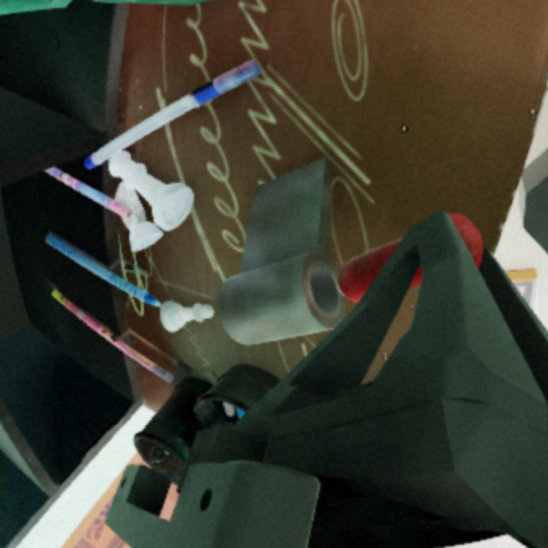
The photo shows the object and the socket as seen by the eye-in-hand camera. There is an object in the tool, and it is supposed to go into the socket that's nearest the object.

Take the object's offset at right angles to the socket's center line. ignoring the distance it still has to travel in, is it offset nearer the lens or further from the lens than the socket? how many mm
further from the lens, 8 mm

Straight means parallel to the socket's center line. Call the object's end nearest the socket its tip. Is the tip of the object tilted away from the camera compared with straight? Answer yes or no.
yes
